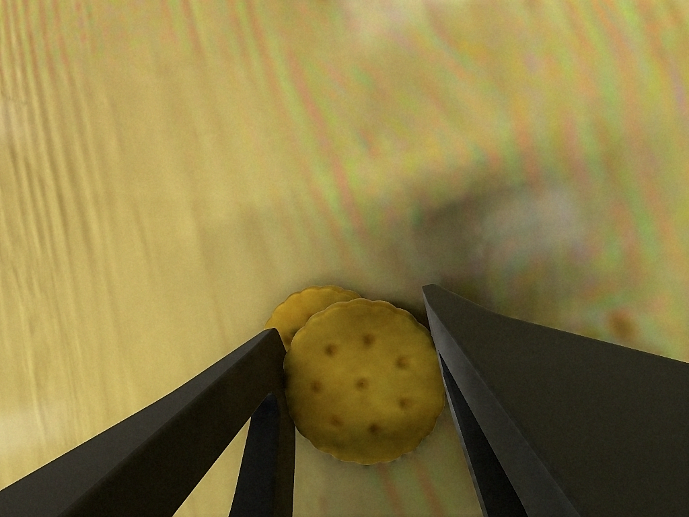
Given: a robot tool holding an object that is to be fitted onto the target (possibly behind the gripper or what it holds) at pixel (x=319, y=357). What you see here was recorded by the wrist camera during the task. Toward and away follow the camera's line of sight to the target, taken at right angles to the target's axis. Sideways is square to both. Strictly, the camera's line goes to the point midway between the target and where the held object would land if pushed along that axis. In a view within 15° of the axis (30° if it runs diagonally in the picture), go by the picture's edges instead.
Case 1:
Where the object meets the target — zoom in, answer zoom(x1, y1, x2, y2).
zoom(230, 147, 600, 517)
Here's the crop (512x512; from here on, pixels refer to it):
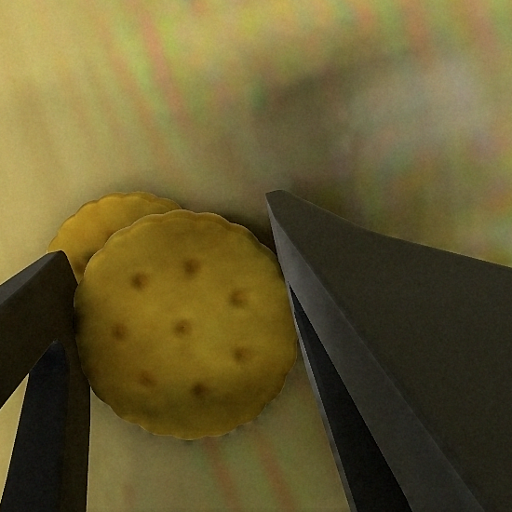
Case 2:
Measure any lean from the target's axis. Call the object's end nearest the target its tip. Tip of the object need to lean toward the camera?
Yes
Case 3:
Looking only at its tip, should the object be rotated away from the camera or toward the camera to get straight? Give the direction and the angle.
Toward the camera, 10°
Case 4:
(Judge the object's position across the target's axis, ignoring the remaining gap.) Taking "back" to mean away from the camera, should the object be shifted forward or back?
back
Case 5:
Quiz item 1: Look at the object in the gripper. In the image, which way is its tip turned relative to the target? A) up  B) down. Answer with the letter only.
A
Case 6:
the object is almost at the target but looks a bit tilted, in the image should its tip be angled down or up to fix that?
its tip should be angled down.
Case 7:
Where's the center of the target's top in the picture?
x=124, y=291
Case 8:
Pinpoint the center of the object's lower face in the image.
x=185, y=317
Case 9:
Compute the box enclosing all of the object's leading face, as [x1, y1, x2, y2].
[77, 208, 296, 425]
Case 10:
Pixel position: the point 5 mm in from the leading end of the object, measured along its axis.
x=183, y=327
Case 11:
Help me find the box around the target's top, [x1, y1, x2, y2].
[39, 193, 219, 390]
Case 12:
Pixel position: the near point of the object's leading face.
x=279, y=260
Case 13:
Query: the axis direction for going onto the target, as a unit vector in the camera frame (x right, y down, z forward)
[0.34, 0.04, 0.94]
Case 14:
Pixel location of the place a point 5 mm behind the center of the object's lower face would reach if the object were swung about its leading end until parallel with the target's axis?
x=175, y=324
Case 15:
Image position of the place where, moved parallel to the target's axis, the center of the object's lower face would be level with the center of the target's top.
x=193, y=311
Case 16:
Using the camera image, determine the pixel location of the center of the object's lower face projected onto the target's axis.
x=113, y=296
